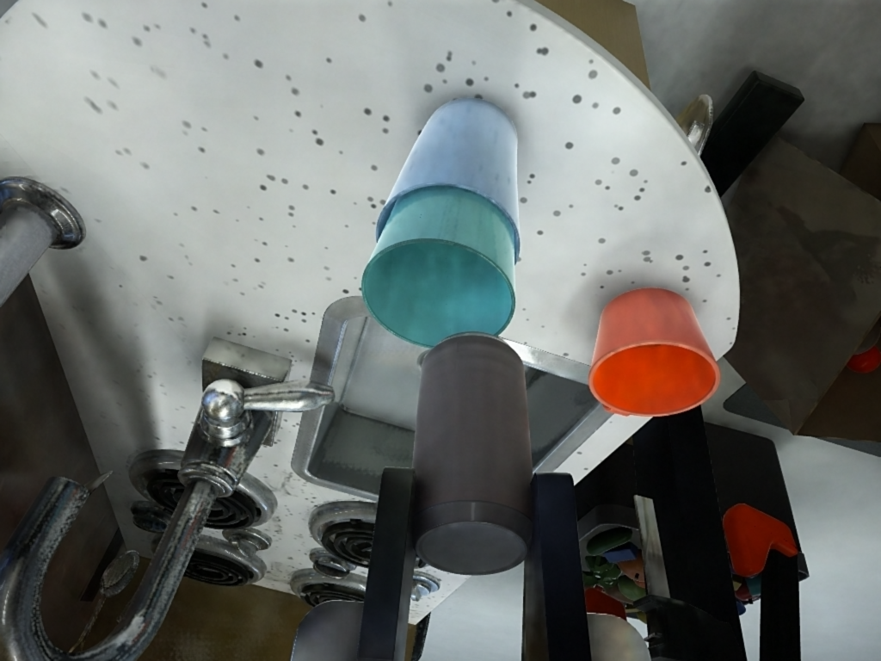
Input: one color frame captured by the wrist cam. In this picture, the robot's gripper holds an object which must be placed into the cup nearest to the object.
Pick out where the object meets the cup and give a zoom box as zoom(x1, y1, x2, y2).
zoom(250, 141, 770, 661)
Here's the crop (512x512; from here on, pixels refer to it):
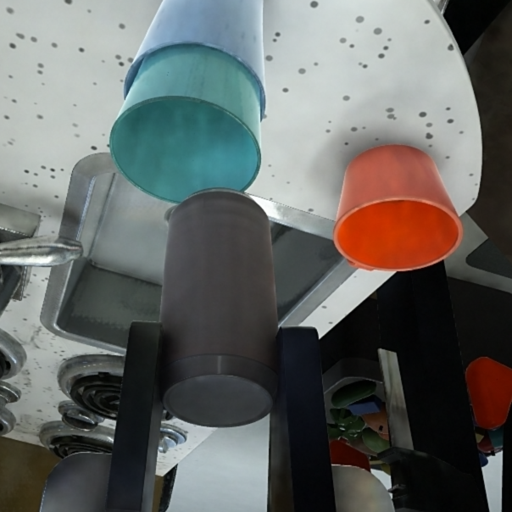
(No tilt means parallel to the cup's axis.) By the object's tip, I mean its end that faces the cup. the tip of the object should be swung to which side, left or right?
right
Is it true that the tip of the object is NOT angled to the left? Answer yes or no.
no
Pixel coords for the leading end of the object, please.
(218,218)
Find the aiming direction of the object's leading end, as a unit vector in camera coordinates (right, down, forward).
[0.04, -0.69, 0.73]
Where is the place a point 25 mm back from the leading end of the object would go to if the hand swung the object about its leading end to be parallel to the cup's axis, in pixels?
(207,296)
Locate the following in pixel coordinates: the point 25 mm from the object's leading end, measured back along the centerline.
(218,291)
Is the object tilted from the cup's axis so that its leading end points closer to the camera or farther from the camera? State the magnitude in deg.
6° farther
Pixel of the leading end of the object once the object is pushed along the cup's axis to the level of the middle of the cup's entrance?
(228,152)
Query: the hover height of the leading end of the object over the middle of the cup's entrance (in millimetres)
26
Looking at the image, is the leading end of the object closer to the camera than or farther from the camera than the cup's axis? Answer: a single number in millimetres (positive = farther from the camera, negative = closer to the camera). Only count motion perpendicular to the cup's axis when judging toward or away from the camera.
-5
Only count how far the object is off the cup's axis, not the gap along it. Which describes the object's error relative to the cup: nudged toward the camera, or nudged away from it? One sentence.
It's nudged toward the camera.
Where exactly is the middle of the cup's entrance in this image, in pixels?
(184,155)
